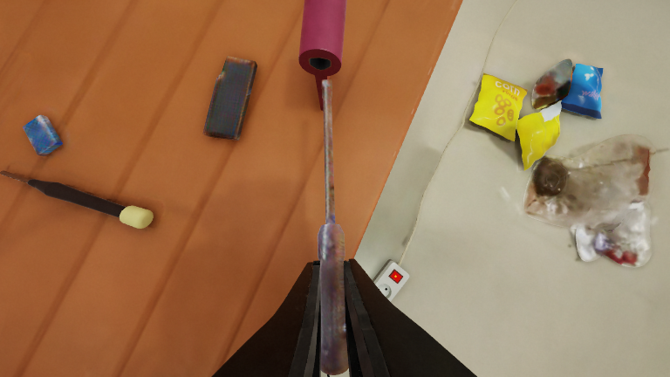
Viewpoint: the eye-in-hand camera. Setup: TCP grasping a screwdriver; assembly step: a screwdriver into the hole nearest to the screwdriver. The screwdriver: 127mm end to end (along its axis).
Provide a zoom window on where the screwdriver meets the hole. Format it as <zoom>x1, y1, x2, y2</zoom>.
<zoom>260, 20, 380, 140</zoom>
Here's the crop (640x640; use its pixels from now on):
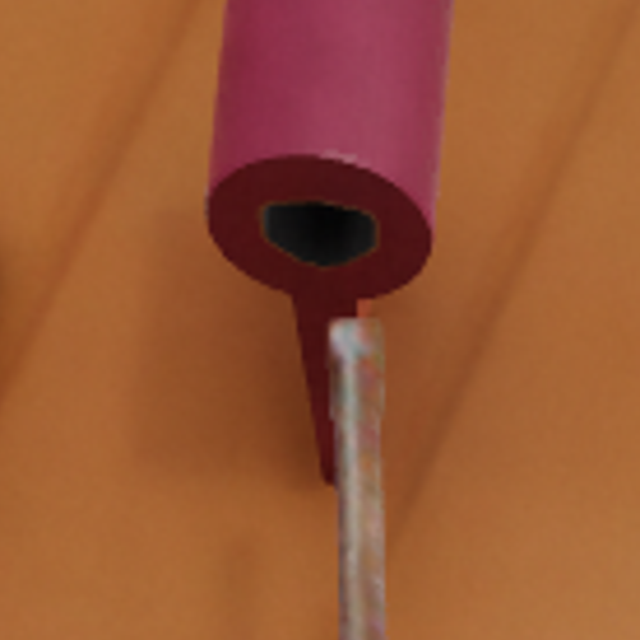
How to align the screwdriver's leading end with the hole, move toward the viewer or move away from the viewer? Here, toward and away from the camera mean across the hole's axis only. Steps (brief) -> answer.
Leading end at [354, 324], hole at [319, 235]
Gap along the axis ≈ 6.8 mm
Pushed straight in, it lands at [360, 257]
Its miss has a component of 16.4 px away from the viewer
Scale that way ≈ 6.53 px/mm
Offset = 16.4 / 6.53 = 2.5 mm
Final answer: Toward
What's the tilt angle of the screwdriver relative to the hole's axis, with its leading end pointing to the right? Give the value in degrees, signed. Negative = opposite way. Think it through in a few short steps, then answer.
Leading end at [354, 324]
30 mm back along its center line: [362, 611]
If it were straight, that would be at [328, 630]
The difference has a component of 31.0 px to the right
At about 10.89 px/mm, that's 31.0 / 10.89 = 2.8 mm
Its tail end leans asin(2.8 / 30) = 5° that way, so its leading end points to the left
Final answer: -5
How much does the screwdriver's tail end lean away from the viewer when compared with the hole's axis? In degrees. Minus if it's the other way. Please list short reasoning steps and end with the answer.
If it were straight, the screwdriver would be seen about 60° from end-on
It's seen about 50° from end-on
Its tail end leans 60 - 50 = 10° toward the viewer, so its leading end points away from the viewer
Final answer: -10
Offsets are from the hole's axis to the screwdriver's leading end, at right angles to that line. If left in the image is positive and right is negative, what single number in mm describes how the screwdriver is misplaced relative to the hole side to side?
-4.1 mm
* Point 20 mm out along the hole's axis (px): [300, 440]
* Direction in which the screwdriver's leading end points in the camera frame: [-0.03, -0.97, 0.24]
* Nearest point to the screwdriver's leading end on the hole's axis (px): [313, 304]
